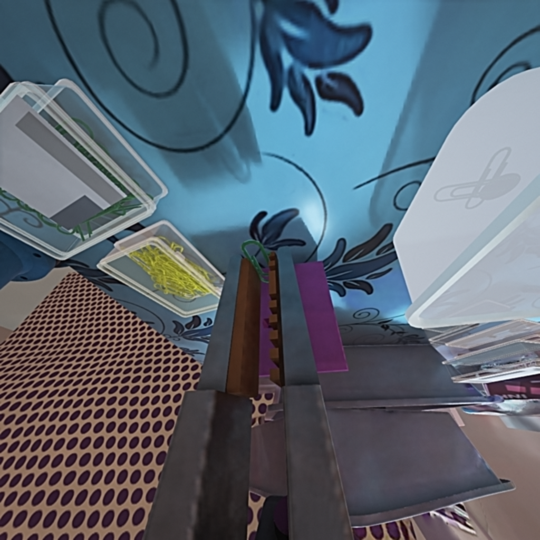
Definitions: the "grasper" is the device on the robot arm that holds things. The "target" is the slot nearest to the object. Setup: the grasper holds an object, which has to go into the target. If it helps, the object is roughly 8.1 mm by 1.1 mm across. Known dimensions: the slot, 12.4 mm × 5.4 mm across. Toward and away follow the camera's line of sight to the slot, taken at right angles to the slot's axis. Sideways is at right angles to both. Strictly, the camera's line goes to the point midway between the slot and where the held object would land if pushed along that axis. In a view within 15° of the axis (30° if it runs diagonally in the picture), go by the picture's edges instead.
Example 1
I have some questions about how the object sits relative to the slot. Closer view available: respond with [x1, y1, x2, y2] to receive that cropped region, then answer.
[200, 200, 350, 350]
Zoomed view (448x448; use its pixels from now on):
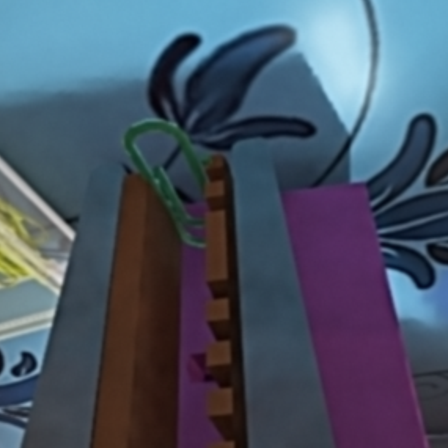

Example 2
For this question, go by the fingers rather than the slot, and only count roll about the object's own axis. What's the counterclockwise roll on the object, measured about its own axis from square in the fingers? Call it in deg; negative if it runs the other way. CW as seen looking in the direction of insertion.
-1

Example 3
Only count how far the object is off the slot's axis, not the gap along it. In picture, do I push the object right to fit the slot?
No

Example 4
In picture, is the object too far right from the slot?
Yes

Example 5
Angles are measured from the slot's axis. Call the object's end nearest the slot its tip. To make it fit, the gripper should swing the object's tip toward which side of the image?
Left

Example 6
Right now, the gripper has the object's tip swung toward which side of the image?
Right

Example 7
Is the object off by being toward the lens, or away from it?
Away from the lens, 7.3 mm.

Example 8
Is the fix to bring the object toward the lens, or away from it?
Toward the lens, 7.3 mm.
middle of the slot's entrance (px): [219, 365]
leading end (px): [214, 244]
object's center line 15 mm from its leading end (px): [188, 193]
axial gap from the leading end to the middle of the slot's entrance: 32.2 mm
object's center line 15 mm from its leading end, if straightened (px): [195, 190]
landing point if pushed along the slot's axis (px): [239, 314]
